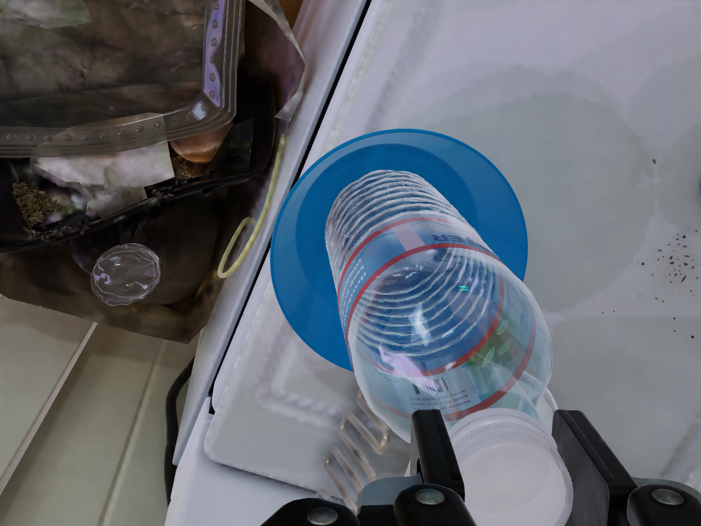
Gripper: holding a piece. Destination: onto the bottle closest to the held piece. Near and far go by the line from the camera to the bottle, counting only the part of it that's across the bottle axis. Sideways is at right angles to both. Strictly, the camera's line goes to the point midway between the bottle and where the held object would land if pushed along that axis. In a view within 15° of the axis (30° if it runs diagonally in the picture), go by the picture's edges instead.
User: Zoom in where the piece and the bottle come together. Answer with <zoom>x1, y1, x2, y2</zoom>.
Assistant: <zoom>370, 290, 590, 510</zoom>
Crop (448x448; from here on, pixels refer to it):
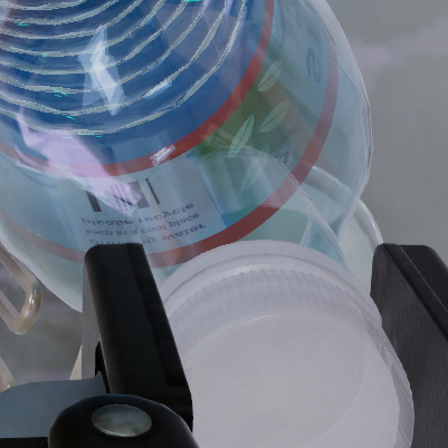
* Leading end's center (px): [258, 358]
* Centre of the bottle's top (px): [256, 293]
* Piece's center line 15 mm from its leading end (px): [285, 430]
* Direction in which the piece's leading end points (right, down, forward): [0.01, -0.21, 0.98]
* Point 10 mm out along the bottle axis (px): [281, 338]
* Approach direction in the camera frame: [-0.11, -0.31, 0.94]
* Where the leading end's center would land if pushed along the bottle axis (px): [210, 268]
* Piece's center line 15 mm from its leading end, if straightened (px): [302, 443]
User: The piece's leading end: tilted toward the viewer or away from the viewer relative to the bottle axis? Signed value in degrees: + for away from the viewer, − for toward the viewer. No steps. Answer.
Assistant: 8.6
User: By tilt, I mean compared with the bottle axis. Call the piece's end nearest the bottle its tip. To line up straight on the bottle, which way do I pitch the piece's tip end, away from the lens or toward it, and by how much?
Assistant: Toward the lens, 8.6°
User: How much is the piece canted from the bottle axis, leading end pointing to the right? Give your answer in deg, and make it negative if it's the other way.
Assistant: 3.3
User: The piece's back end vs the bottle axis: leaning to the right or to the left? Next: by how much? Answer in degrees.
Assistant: Left, 3.3 deg
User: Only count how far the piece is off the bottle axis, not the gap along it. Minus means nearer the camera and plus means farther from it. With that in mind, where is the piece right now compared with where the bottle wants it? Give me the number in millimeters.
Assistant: -6 mm
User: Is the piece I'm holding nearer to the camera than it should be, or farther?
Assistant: It's nearer than it should be.
